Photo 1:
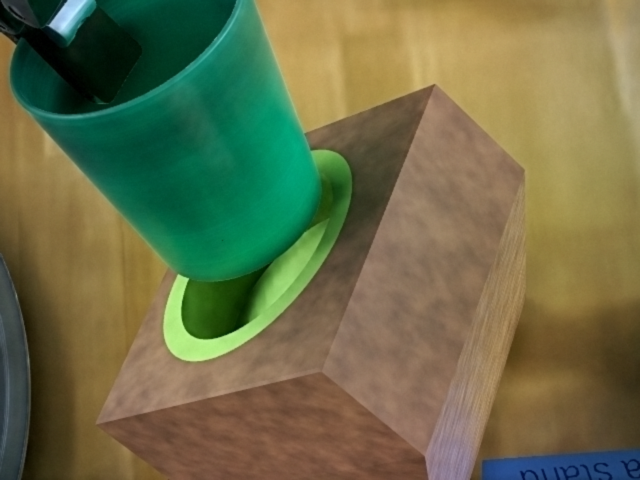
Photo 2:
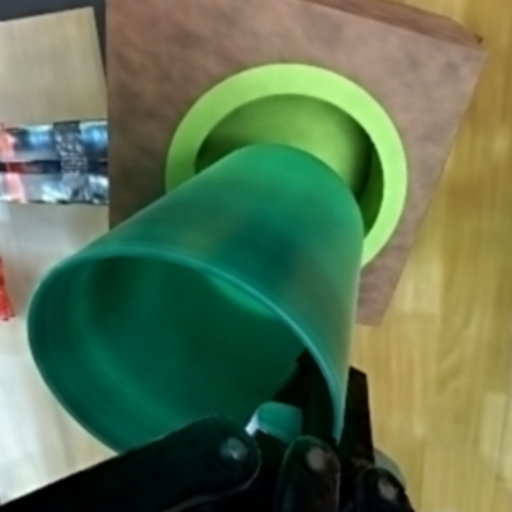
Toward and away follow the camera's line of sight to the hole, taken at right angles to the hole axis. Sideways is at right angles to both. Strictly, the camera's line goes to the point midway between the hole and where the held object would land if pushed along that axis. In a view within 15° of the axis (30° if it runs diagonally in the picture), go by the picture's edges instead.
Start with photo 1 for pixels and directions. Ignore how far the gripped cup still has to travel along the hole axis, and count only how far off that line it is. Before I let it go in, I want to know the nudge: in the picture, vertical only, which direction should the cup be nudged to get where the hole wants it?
Down

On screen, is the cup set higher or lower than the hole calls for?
higher

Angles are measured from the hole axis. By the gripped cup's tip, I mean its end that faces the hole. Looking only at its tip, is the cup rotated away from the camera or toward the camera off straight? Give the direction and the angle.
Away from the camera, 15°

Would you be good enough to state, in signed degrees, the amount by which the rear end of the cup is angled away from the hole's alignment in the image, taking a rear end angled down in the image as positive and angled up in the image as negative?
-14°

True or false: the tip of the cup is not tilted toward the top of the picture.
True
